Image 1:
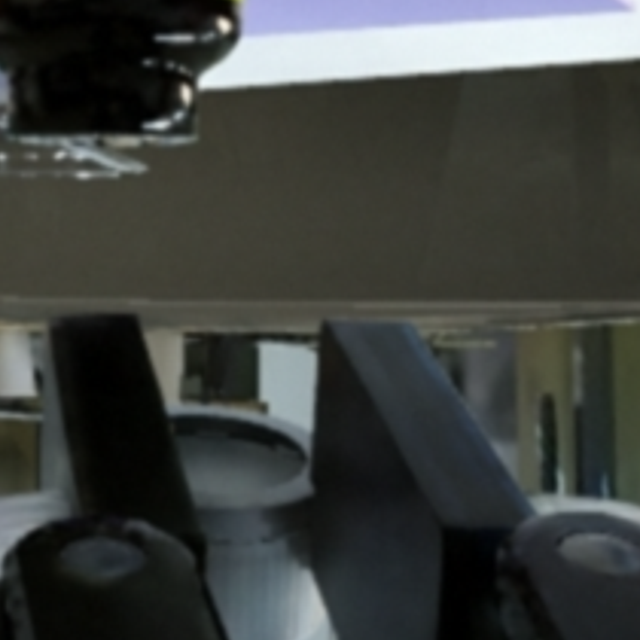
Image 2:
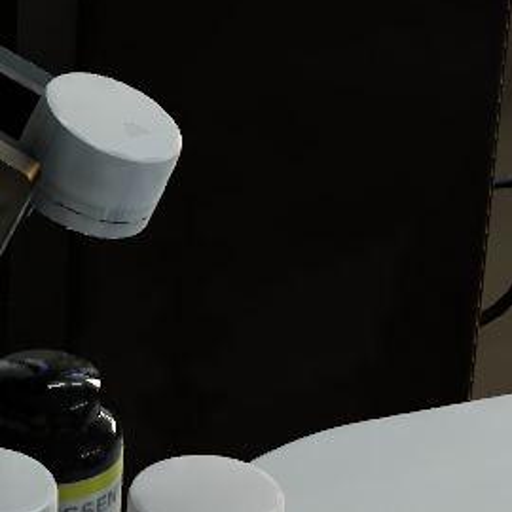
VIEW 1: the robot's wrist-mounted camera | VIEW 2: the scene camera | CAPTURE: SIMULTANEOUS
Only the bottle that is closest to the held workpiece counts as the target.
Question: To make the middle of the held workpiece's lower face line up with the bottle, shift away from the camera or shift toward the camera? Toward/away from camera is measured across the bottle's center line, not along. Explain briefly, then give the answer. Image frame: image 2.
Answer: Image 2: leading end at (78, 191), bottle at (44, 377)
Image 1: leading end at (208, 451), bottle at (102, 137)
Let g be the gap along the axis, d the offset away from image 2's camera, and s the offset to the right in image 2
s ≈ 3.9 mm
In image 2 it looks 26.8 mm out along the axis: 0.86 g + 0.5 d = 26.8
In image 1 it looks 8.9 mm across the axis (right is positive): 0.99 d + 0.16 s = 8.9
Solving: g = 26.3 mm, d = 8.4 mm
=> Toward

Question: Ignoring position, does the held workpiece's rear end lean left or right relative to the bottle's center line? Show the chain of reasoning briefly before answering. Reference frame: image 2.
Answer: Leading end at (78, 191)
10 mm back along its center line: (104, 137)
If it were straight, that would be at (81, 129)
The difference has a component of 24.1 px right
At about 7.1 px/mm, that's 24.1 / 7.1 = 3.4 mm
Its rear end leans asin(3.4 / 10) = 20° that way, so its leading end points left
=> Right

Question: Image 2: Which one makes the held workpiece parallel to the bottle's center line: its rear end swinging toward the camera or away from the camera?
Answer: Away
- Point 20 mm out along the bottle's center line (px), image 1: (101, 377)
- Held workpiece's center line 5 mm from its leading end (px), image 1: (205, 507)
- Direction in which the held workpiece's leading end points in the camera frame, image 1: [0.01, -0.97, -0.24]
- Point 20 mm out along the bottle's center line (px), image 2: (48, 255)
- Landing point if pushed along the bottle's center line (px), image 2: (72, 349)
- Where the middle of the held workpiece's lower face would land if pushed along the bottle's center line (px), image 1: (207, 141)

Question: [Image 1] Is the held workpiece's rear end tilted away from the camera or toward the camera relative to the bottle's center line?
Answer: Away

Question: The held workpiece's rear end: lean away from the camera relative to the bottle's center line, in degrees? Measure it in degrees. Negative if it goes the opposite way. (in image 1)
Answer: 20
